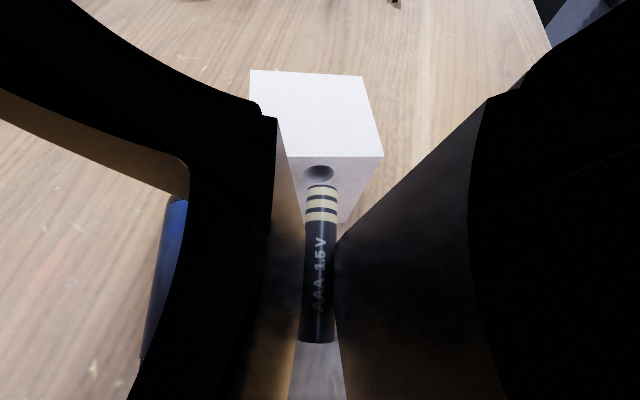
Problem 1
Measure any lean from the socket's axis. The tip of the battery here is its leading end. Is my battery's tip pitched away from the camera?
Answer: No.
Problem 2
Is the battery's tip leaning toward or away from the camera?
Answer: It's leaning toward the camera.
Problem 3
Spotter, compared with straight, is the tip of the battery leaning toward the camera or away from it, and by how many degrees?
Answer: Toward the camera, 5.4°
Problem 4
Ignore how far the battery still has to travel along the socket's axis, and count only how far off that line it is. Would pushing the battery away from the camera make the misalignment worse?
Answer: No
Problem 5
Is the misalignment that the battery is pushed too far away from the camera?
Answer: No
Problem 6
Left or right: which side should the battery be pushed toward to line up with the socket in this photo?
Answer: left
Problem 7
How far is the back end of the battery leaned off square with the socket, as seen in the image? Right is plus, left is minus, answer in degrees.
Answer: -9.1°
